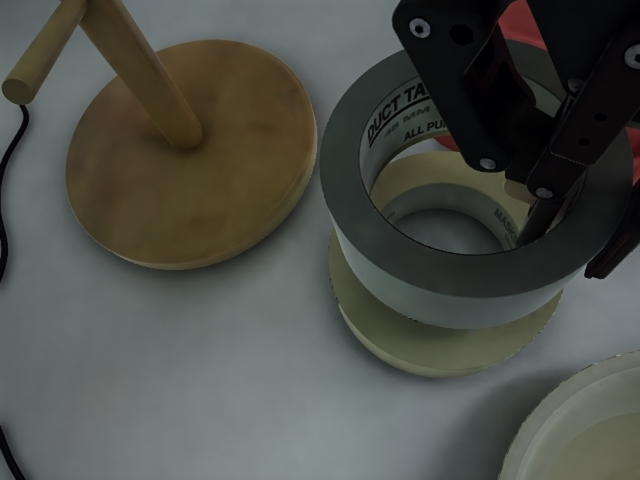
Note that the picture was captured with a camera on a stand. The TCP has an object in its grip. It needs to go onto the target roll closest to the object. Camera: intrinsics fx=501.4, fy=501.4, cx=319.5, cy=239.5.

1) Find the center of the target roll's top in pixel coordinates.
(442, 250)
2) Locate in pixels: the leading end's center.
(456, 210)
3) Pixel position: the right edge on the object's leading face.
(586, 233)
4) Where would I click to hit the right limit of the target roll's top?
(567, 274)
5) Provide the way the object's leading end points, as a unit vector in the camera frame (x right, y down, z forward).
[0.15, 0.37, 0.92]
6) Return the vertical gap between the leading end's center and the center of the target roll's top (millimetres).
34.9 mm
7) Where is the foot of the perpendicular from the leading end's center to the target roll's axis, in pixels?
(447, 221)
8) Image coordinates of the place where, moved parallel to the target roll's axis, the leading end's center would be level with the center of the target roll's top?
(450, 240)
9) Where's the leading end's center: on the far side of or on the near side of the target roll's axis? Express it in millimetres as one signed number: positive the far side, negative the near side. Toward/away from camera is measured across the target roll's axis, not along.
+6.2
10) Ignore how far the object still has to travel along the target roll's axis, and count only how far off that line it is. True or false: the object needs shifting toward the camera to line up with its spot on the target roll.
True
